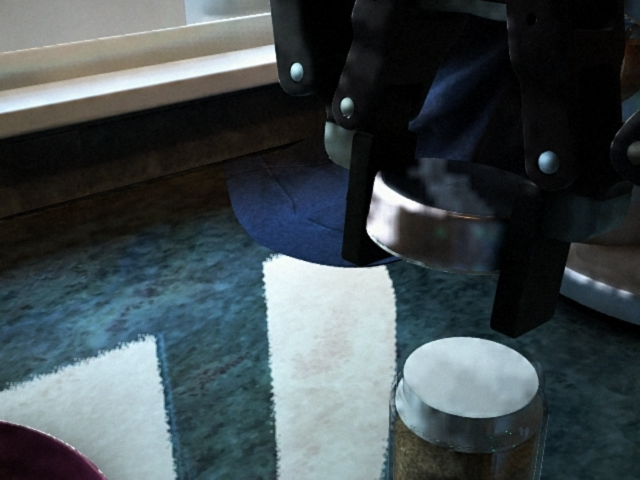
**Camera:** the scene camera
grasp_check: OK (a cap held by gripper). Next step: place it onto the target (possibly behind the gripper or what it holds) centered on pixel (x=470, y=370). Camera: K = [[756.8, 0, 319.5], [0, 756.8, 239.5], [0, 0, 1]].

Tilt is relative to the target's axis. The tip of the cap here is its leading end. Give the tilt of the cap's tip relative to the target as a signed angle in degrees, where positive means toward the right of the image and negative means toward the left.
-7°
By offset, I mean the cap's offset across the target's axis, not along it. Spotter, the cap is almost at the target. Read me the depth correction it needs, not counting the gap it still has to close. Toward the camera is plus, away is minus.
+6.0 mm
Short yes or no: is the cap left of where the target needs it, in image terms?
Yes
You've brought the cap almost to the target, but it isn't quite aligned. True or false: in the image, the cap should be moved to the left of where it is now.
False
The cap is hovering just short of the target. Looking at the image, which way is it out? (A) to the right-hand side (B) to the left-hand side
B
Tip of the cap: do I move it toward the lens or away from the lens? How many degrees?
Away from the lens, 4°
